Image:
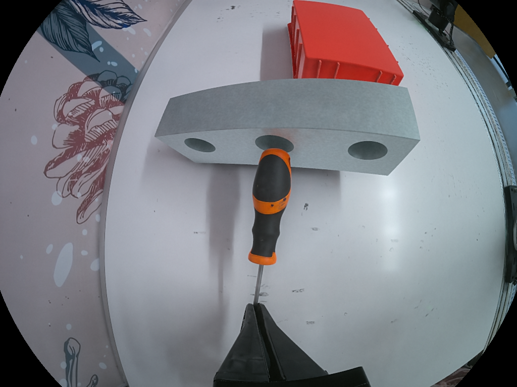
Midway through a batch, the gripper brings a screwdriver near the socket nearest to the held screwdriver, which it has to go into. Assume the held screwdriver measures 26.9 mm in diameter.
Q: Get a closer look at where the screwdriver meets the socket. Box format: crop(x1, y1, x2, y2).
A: crop(170, 60, 390, 280)
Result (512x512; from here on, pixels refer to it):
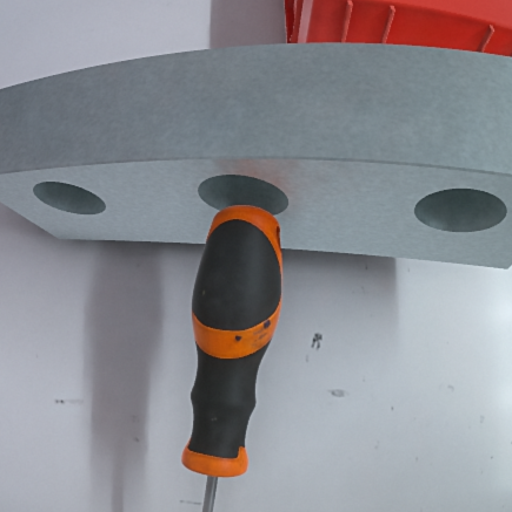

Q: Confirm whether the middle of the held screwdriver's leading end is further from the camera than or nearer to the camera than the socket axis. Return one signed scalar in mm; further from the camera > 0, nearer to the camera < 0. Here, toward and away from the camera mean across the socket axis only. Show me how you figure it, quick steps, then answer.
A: Leading end at (248, 208), socket at (242, 197)
Gap along the axis ≈ 1.6 mm
Pushed straight in, it lands at (249, 203)
Its miss has a component of 4.9 px further from the camera
Scale that way ≈ 1.4 px/mm
Offset = 4.9 / 1.4 = 3.5 mm
Answer: +3.5

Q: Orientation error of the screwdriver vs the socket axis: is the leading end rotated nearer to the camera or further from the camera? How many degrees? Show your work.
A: If it were straight, the screwdriver would be seen about 65° from end-on
It's seen about 73° from end-on
Its rear end leans 73 - 65 = 8° further from the camera, so its leading end points nearer to the camera
Answer: 8° nearer

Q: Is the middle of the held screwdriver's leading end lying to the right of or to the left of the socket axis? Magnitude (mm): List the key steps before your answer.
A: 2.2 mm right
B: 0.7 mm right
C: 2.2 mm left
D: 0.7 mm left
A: Leading end at (248, 208), socket at (242, 197)
Gap along the axis ≈ 1.6 mm
Pushed straight in, it lands at (249, 203)
Its miss has a component of 7.2 px to the right
Scale that way ≈ 3.29 px/mm
Offset = 7.2 / 3.29 = 2.2 mm
Answer: A

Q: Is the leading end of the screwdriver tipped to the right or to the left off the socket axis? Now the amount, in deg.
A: 2° left

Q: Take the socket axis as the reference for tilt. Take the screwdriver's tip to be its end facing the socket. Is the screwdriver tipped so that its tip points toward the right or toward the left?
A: Its tip points toward the left.
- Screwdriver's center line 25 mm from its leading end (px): (238, 288)
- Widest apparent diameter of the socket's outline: 91 px
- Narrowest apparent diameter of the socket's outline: 40 px
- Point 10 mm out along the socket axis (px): (238, 227)
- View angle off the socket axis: 64°
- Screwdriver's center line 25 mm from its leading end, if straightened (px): (236, 285)
